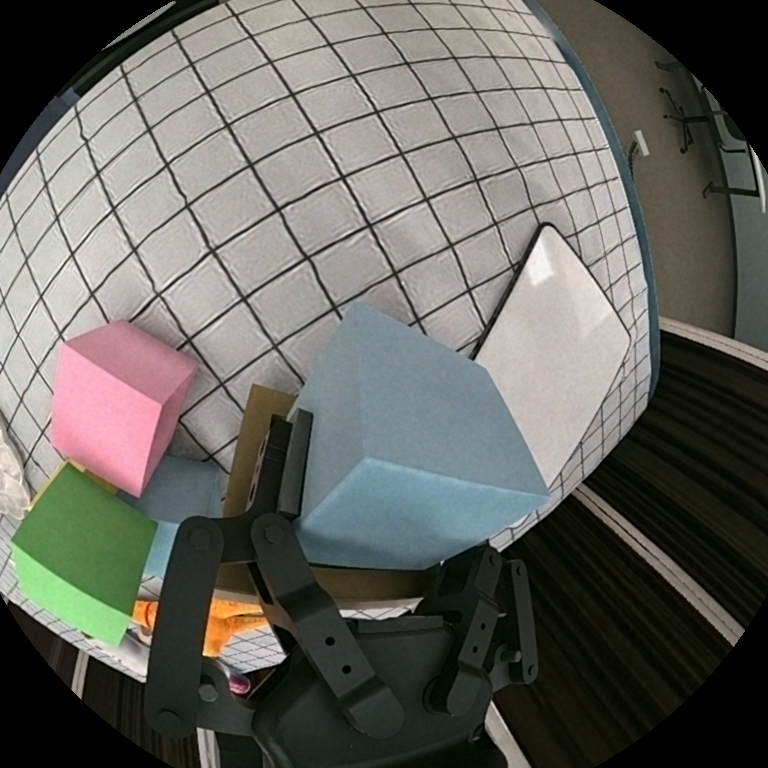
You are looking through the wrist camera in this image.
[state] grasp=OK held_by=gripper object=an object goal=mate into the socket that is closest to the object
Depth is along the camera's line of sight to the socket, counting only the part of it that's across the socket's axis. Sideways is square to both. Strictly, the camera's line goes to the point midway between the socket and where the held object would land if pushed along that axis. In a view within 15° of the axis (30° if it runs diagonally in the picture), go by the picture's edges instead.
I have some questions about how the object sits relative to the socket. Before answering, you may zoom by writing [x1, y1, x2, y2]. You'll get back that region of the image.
[220, 330, 570, 680]
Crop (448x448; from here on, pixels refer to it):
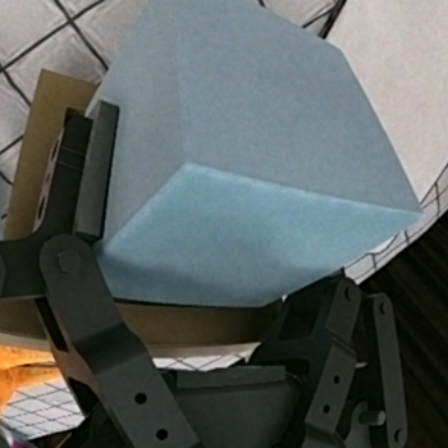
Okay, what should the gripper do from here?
Swing the object's tail end 4° nearer to the camera, pivoting on its leading end. Move the object 0.0046 m to the left. Then slide it straight in.
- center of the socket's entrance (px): (154, 207)
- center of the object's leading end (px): (167, 211)
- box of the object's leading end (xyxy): [62, 110, 260, 309]
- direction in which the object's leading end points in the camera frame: [-0.52, 0.68, 0.51]
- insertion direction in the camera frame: [-0.48, 0.68, 0.56]
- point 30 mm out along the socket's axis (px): (189, 167)
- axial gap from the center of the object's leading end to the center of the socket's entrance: 0.0055 m
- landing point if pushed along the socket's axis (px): (161, 217)
